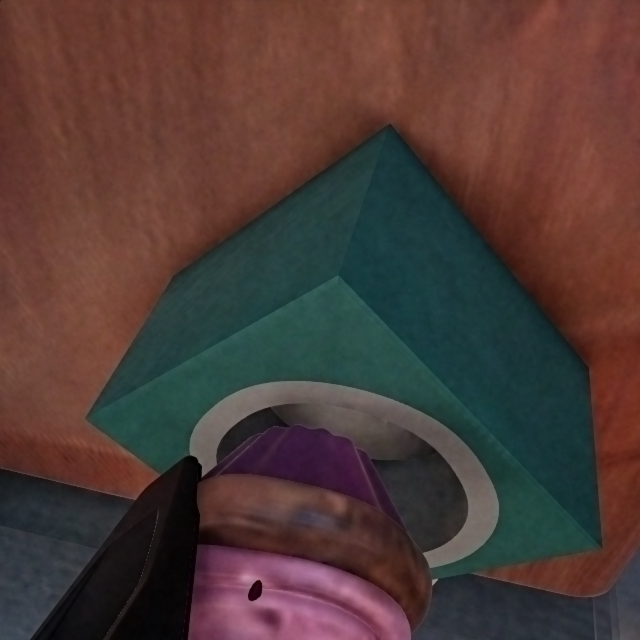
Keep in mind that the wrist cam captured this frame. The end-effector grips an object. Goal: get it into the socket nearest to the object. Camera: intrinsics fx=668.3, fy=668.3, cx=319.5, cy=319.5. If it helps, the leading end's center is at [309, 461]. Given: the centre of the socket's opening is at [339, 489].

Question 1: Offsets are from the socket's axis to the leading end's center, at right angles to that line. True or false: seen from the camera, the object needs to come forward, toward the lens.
False

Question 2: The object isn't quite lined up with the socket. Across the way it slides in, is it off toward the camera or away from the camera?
toward

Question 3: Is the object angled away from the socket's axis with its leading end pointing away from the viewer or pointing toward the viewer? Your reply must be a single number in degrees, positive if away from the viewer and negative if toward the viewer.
-0.5
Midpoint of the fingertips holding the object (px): [275, 545]
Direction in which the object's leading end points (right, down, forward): [0.16, -0.69, 0.71]
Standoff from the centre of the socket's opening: 4 mm
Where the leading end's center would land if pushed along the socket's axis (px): [313, 447]
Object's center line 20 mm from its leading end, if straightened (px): [283, 549]
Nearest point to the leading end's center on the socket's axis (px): [335, 503]
